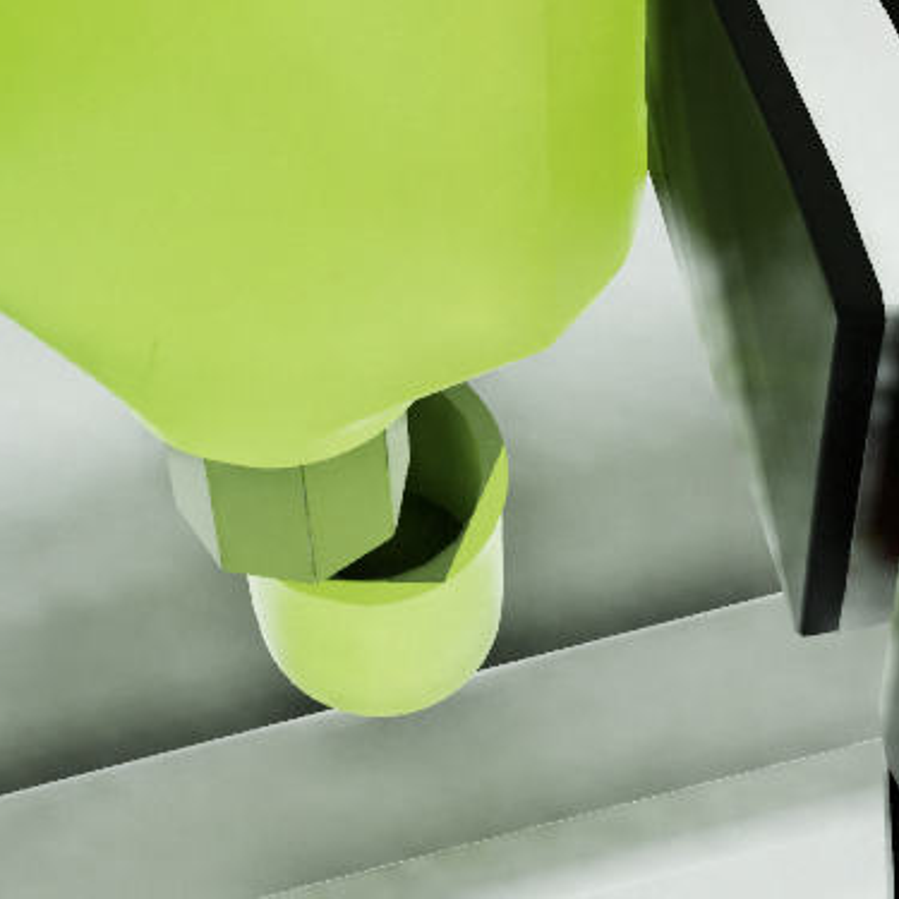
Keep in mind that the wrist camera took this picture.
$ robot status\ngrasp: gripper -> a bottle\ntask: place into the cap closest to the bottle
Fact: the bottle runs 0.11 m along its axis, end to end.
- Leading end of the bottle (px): [293, 479]
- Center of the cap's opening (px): [364, 469]
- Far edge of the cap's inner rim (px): [349, 368]
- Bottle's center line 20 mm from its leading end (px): [264, 254]
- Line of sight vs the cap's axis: 32°
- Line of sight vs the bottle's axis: 37°
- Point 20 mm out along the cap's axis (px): [343, 289]
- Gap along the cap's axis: 13 mm
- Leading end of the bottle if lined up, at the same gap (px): [350, 352]
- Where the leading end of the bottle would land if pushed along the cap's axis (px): [310, 595]

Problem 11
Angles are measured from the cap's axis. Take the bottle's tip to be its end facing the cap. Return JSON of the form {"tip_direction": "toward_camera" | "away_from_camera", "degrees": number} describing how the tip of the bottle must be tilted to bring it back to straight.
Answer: {"tip_direction": "away_from_camera", "degrees": 5}

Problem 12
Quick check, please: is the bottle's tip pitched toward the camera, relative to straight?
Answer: Yes

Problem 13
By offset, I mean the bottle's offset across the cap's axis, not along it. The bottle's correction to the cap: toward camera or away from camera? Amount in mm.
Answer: Away from camera, 8 mm.

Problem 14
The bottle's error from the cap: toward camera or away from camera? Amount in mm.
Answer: Toward camera, 8 mm.

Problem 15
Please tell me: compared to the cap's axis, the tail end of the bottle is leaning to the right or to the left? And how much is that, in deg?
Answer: 1° right
